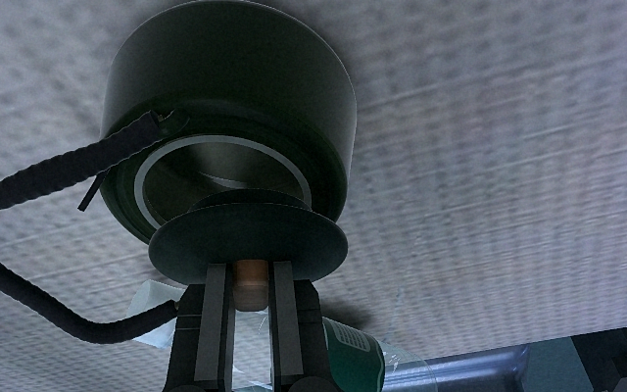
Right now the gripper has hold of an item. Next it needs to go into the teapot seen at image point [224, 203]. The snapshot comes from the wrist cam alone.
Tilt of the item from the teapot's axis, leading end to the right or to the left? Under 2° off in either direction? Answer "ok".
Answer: left
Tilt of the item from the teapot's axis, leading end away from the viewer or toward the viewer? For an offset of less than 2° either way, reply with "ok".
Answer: toward
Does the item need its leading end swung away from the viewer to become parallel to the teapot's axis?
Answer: yes
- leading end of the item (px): (251, 222)
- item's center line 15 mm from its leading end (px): (251, 264)
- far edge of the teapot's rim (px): (221, 250)
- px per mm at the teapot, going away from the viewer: 2.0
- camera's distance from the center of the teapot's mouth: 15.9 cm
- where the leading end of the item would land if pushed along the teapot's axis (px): (252, 203)
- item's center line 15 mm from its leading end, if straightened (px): (248, 260)
